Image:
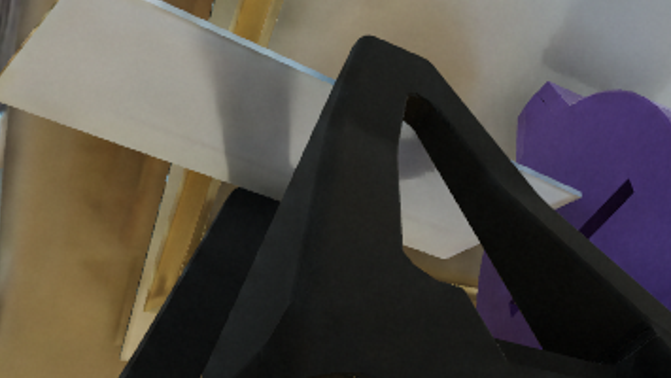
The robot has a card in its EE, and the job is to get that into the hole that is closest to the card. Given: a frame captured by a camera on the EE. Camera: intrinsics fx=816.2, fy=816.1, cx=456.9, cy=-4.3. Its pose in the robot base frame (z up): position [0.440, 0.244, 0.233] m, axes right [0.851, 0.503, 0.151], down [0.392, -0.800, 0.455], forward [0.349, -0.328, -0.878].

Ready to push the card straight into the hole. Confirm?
Not yet. Swing the card's rear end 10° away from the viewer, pivoting on its leading end. Turn it 17° anticlockwise, as seen from its rear end. Then push it straight in.

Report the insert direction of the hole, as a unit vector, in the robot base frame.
[1.00, 0.00, 0.00]

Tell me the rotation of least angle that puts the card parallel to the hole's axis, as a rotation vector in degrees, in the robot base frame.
[0, -7, 7]

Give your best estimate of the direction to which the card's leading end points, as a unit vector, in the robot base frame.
[0.99, -0.12, -0.12]

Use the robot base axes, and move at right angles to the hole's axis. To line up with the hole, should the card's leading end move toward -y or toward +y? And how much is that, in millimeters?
0.0 mm

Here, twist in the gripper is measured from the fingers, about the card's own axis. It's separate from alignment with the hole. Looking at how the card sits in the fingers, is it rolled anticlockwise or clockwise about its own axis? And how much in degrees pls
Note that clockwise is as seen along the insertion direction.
Clockwise, 16°
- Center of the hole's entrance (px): x=567, y=251
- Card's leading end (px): x=509, y=228
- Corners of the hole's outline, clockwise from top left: x=629, y=177, x=634, y=192, x=511, y=318, x=508, y=303
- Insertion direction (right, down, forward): [0.85, 0.39, 0.35]
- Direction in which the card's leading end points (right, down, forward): [0.76, 0.43, 0.49]
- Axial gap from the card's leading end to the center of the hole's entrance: 14.4 mm
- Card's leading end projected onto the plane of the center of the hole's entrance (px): x=566, y=248
